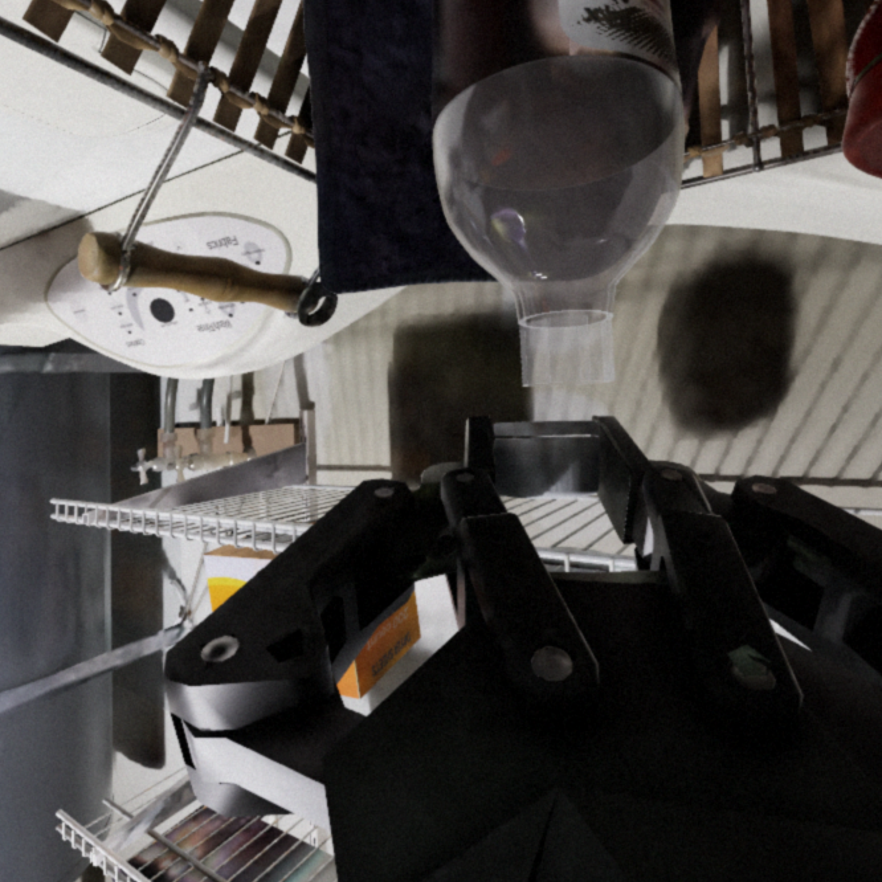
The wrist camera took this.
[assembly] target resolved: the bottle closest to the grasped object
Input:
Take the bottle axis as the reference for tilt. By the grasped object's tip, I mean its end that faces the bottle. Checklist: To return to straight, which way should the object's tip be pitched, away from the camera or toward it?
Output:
The tip should be pitched 2° toward the camera.

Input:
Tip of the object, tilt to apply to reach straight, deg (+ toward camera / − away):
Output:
2°

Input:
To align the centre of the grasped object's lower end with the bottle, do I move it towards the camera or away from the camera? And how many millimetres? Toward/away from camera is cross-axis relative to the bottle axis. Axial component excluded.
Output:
Unclear from this view: somewhere between 27.0 mm towards and 1.0 mm away. A closer look or another angle would help.

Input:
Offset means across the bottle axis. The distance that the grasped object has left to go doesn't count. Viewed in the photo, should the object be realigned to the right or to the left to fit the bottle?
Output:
Right

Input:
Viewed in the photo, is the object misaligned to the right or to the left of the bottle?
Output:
Left
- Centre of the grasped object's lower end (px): x=545, y=422
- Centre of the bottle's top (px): x=567, y=383
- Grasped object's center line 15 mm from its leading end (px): x=547, y=473
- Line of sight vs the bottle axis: 87°
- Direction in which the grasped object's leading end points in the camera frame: [-0.02, -1.00, 0.09]
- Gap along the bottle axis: 10.7 mm
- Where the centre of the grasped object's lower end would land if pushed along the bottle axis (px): x=543, y=386
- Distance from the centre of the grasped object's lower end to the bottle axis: 9.1 mm
